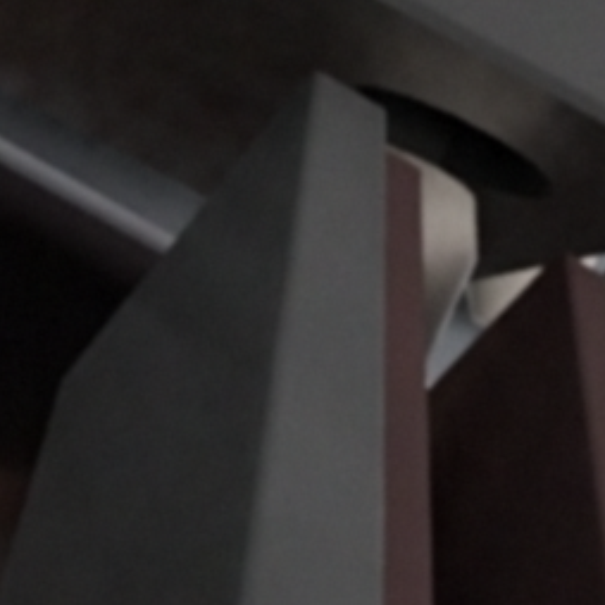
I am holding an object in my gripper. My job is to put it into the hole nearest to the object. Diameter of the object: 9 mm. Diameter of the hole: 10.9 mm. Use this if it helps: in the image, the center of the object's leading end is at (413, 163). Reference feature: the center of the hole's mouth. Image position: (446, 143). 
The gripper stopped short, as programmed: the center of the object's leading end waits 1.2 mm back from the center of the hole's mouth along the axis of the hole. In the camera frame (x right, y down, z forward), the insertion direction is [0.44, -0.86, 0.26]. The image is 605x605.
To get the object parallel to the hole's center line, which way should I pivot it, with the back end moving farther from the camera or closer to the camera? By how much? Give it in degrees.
Farther, 1°
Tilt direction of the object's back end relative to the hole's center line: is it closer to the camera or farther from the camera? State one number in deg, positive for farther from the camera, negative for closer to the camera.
-1
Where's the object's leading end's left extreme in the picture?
(339, 127)
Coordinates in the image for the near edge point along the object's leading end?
(421, 145)
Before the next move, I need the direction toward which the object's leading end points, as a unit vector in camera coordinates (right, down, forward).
[0.43, -0.86, 0.27]
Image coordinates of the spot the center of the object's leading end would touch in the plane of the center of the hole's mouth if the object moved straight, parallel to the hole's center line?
(424, 140)
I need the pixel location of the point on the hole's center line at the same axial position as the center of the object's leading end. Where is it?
(435, 165)
